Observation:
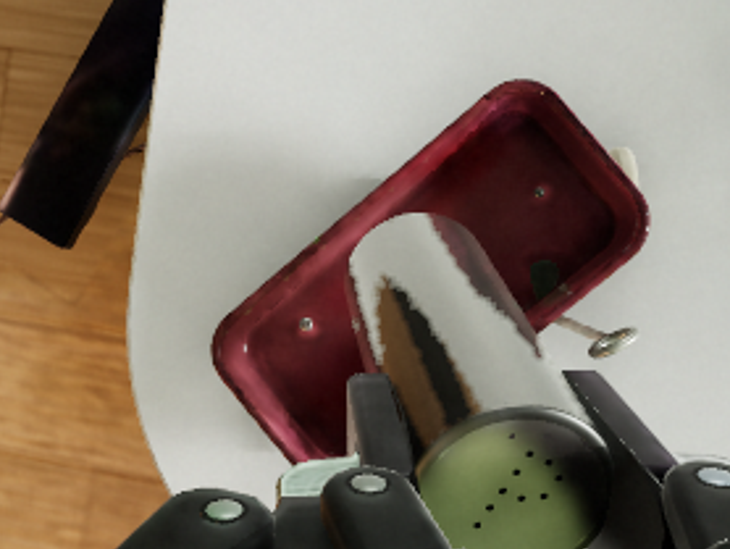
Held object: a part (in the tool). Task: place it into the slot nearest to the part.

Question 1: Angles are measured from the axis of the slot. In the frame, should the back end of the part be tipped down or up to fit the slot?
up
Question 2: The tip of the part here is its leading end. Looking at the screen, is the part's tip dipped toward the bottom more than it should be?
No
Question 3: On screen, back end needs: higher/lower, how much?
Higher, 24°
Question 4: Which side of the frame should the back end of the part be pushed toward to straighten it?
Left
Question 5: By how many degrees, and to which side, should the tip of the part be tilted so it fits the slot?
11° to the right
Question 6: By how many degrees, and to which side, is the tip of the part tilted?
11° to the left
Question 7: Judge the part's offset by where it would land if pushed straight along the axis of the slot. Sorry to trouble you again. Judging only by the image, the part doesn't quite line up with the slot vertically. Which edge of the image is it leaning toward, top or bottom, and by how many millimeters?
Top, 1.7 mm
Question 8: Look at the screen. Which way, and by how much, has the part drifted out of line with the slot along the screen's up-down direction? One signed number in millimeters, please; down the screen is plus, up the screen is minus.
-1.7 mm
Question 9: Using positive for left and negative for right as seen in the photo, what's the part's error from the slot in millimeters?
+1.5 mm
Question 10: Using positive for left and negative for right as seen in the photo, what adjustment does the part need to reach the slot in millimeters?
-1.5 mm
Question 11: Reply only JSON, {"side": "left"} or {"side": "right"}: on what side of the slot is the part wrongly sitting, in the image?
{"side": "left"}
